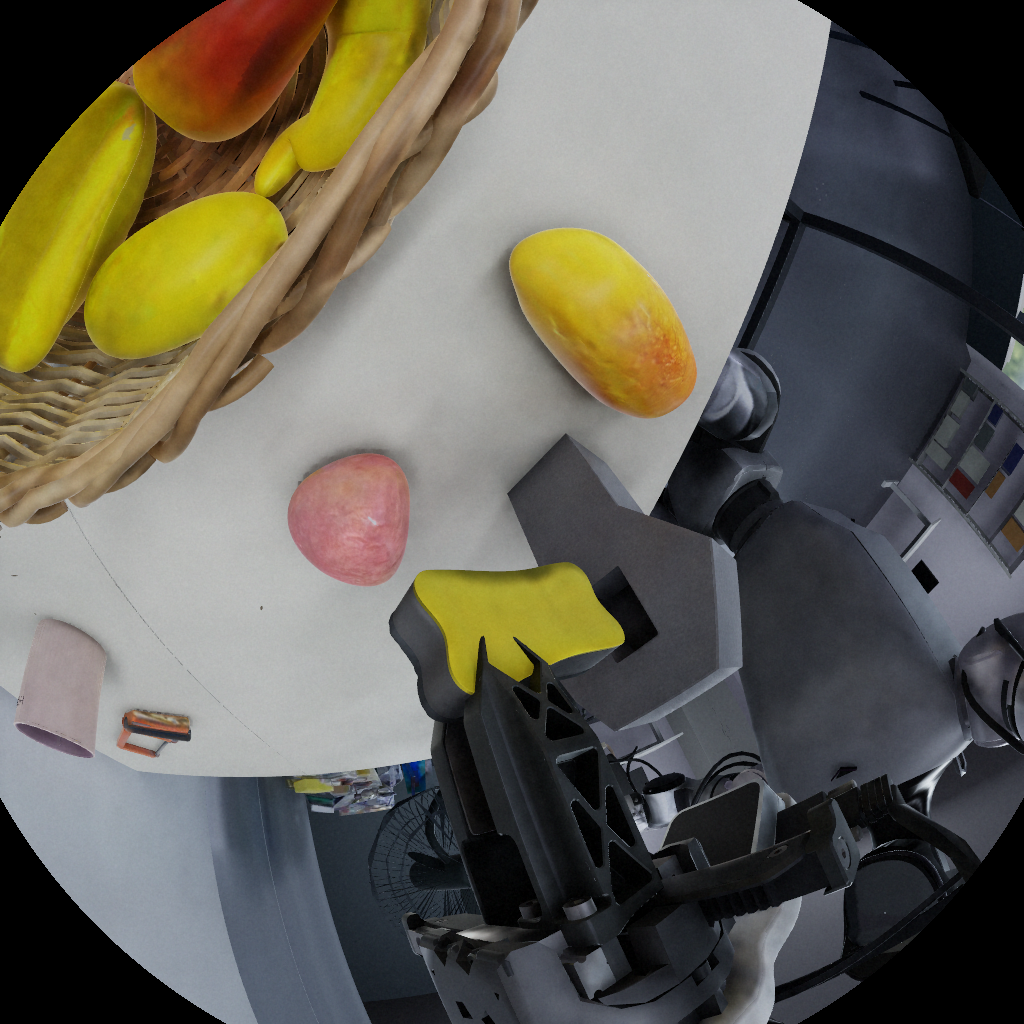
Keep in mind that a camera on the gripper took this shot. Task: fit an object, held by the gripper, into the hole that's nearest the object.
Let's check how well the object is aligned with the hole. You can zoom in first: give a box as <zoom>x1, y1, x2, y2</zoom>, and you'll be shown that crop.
<zoom>370, 440, 730, 800</zoom>
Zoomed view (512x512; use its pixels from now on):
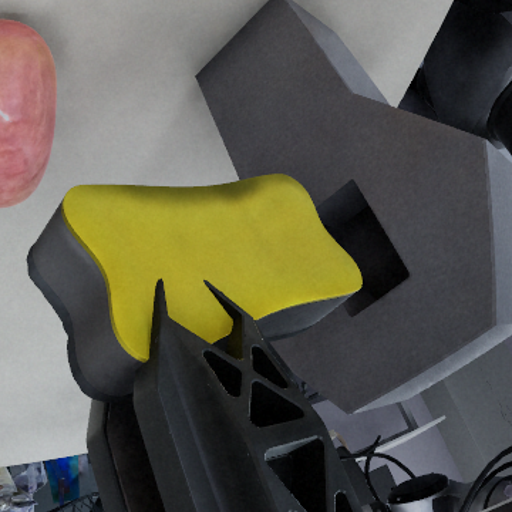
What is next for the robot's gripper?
Swing the object's back end 15° up in the image and 2° away from the camera, pivoting on its leading end. Shift the object 0.0034 m up in the image and 0.0037 m away from the camera. Then slide it straight in.
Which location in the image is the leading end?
(306, 249)
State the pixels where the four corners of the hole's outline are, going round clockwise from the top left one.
(301, 219), (353, 176), (411, 276), (350, 318)
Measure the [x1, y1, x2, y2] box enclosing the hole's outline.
[301, 176, 411, 318]
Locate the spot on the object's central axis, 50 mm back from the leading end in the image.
(154, 283)
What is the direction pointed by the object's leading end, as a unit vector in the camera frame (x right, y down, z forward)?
[0.70, 0.05, 0.71]
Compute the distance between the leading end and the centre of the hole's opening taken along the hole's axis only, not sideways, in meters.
0.0283 m
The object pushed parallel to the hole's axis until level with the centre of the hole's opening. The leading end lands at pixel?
(359, 260)
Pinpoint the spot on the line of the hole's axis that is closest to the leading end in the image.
(297, 233)
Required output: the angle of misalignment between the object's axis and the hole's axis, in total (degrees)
15°
